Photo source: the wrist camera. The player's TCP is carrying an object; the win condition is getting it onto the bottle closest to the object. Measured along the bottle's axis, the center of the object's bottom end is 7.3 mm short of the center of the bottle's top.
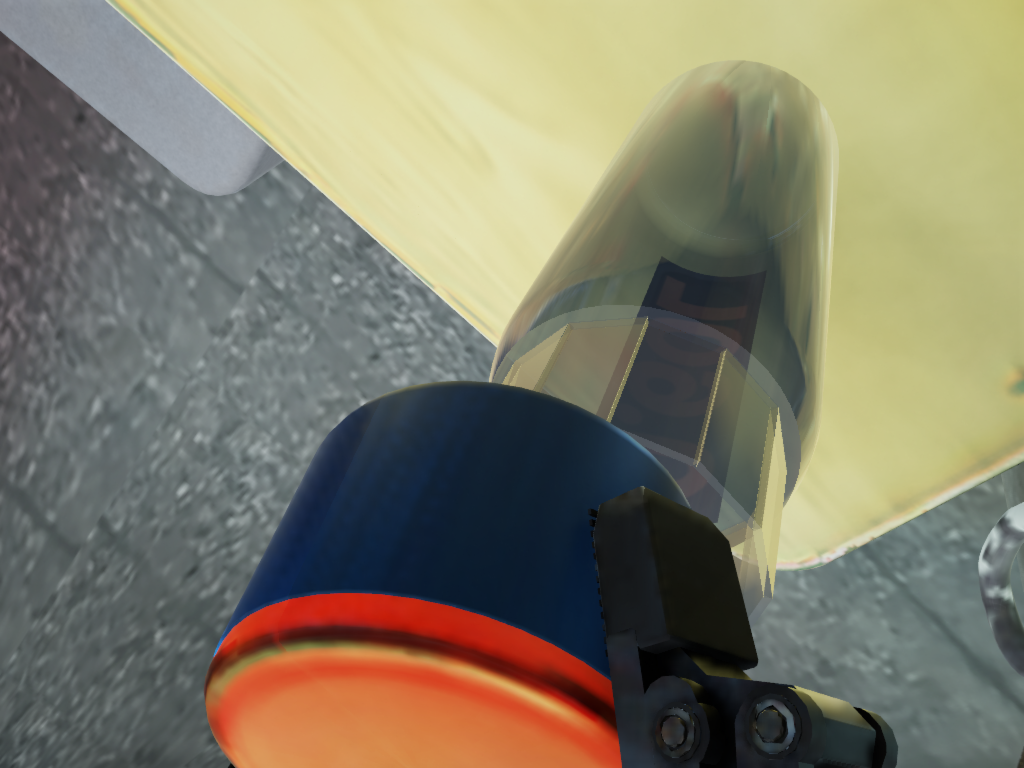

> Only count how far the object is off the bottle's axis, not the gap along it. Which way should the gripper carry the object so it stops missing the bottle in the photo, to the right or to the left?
It should carry it to the right.
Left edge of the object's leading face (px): (313, 473)
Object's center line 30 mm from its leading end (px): (449, 702)
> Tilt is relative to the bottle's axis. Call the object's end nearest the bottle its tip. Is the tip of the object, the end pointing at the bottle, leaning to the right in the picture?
No
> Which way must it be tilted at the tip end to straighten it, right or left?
right
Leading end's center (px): (500, 534)
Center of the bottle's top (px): (596, 557)
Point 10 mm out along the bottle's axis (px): (581, 602)
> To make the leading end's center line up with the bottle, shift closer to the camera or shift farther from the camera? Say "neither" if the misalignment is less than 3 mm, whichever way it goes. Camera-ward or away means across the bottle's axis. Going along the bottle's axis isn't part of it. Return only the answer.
Farther
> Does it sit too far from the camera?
No.
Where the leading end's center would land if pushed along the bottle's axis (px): (514, 504)
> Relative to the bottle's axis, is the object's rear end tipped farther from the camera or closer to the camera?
Farther
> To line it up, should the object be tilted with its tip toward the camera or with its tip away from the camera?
Tilt it 3° with its tip away from the camera.
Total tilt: 7 degrees
